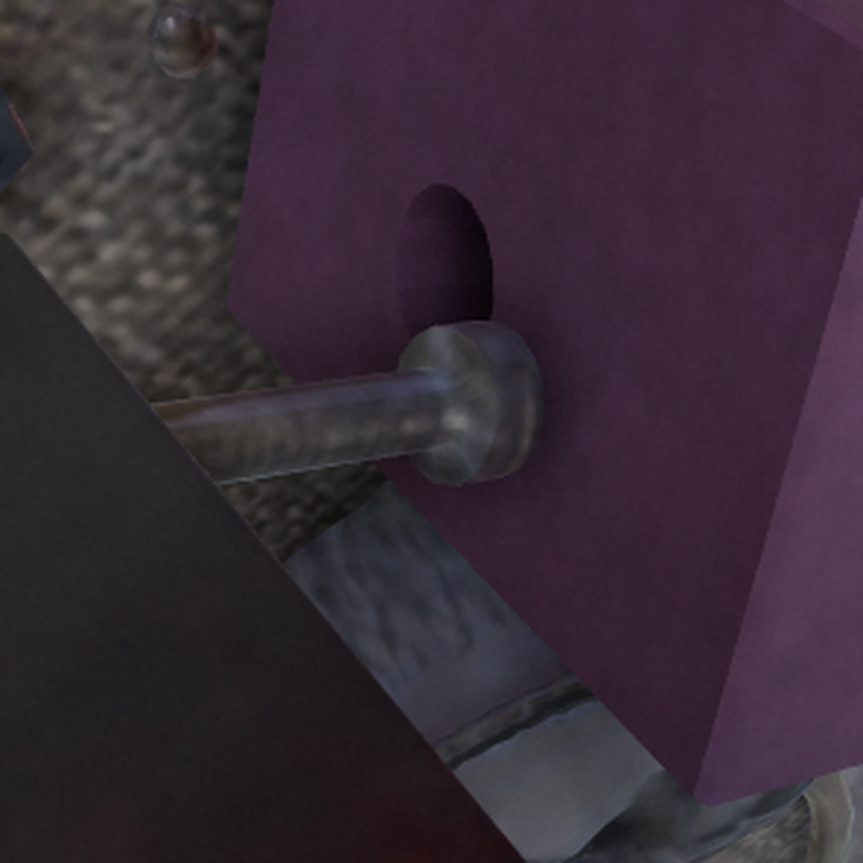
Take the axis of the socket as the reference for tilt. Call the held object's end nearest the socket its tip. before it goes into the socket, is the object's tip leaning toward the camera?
no
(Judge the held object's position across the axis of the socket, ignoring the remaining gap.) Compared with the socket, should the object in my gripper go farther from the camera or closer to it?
It should go farther from the camera.
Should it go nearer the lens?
No
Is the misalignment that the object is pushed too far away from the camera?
No
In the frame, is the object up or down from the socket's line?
It's down from the line in the frame.
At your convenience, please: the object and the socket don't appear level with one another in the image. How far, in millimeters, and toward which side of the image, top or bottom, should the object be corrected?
Toward the top, 5.7 mm
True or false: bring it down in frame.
False
